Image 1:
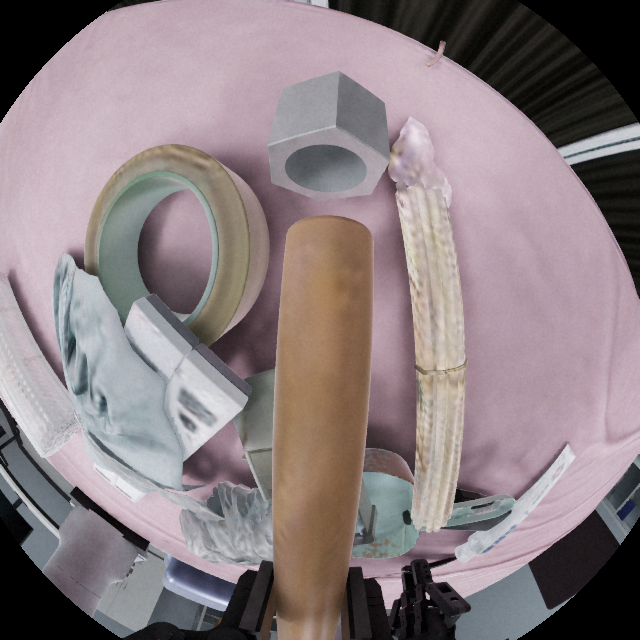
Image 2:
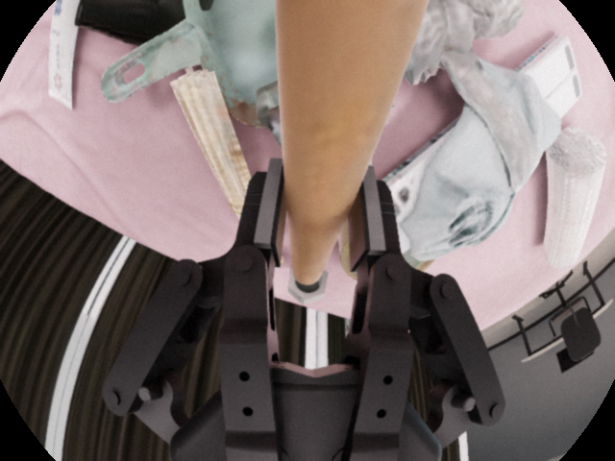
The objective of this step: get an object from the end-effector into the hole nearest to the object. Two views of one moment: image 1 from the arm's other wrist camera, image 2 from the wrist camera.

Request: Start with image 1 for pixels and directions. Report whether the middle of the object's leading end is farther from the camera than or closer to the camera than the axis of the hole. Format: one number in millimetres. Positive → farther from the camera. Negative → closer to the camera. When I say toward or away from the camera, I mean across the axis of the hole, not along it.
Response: 2.1

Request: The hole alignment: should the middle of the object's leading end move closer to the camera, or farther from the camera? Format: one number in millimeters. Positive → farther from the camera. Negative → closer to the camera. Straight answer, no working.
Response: -2.1

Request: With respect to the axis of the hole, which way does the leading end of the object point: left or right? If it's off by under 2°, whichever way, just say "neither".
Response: neither

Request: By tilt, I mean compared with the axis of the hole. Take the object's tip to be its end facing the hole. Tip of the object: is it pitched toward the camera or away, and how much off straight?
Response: Away, 3.2°

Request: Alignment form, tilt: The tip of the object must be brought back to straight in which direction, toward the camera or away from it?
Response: The tip must be brought back 3.2° toward the camera.

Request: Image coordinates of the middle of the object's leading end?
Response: (330, 234)

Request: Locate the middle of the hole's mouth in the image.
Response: (325, 171)

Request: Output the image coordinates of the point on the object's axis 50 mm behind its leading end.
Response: (321, 401)

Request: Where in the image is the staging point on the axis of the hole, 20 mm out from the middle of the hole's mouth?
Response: (321, 222)

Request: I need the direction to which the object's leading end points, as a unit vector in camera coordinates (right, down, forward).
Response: [0.05, -0.99, 0.13]

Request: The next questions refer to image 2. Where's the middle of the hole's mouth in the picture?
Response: (308, 279)

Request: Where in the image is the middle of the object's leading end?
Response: (307, 271)

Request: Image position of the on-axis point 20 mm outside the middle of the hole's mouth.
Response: (309, 274)

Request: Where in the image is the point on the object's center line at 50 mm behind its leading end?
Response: (309, 255)

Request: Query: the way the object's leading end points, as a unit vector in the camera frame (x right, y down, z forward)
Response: [-0.04, 0.39, 0.92]

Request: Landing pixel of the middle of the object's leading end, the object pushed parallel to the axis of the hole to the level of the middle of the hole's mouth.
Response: (305, 277)

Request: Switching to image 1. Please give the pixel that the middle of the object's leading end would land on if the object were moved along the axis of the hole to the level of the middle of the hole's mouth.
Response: (333, 175)
